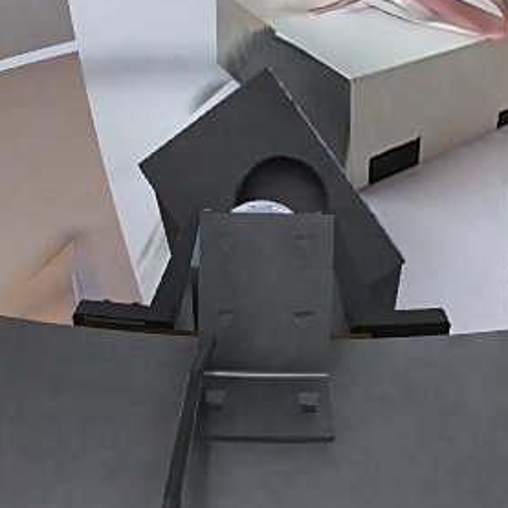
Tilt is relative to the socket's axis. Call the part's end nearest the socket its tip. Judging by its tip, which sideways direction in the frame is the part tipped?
Left
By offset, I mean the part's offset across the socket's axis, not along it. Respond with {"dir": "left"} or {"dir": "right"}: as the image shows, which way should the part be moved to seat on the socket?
{"dir": "right"}
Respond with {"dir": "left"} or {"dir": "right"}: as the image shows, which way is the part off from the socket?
{"dir": "left"}
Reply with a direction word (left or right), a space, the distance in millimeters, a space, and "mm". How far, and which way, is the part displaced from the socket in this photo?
left 5.1 mm
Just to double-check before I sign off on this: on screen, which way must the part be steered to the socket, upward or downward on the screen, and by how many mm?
Upward, 15.5 mm
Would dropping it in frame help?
No
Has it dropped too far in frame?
Yes
